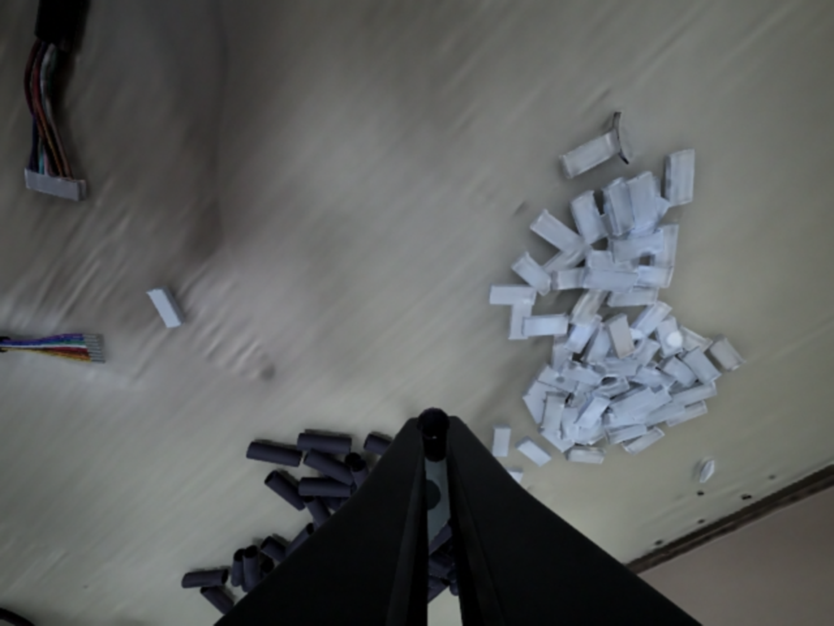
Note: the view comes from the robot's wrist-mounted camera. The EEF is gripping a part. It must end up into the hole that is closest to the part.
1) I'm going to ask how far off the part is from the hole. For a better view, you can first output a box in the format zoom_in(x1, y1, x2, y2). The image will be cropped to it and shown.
zoom_in(320, 390, 520, 590)
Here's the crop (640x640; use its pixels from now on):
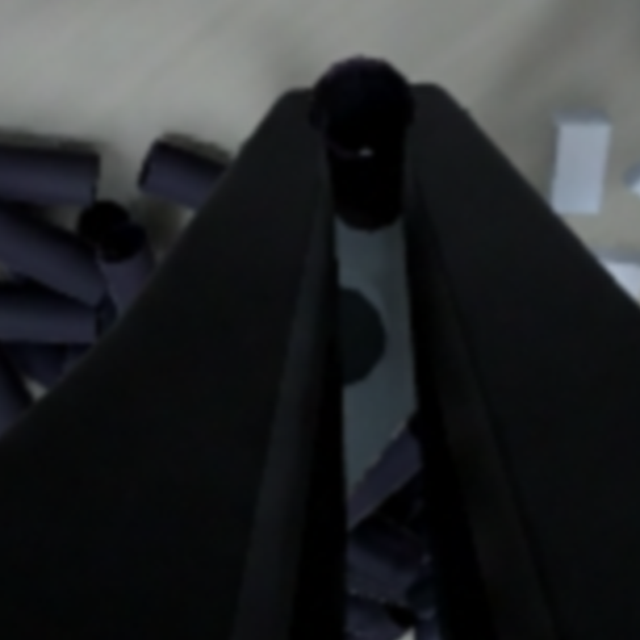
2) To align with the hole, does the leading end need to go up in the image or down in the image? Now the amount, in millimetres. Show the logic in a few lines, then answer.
Leading end at (367, 186), hole at (333, 325)
Gap along the axis ≈ 8.4 mm
Pushed straight in, it lands at (367, 209)
Its miss has a component of 116.5 px up in the image
Scale that way ≈ 13.71 px/mm
Offset = 116.5 / 13.71 = 8.5 mm
So: 8.5 mm down
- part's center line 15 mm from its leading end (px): (364, 131)
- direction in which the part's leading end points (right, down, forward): [0.06, 0.55, 0.83]
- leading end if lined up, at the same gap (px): (330, 312)
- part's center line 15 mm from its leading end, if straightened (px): (367, 136)
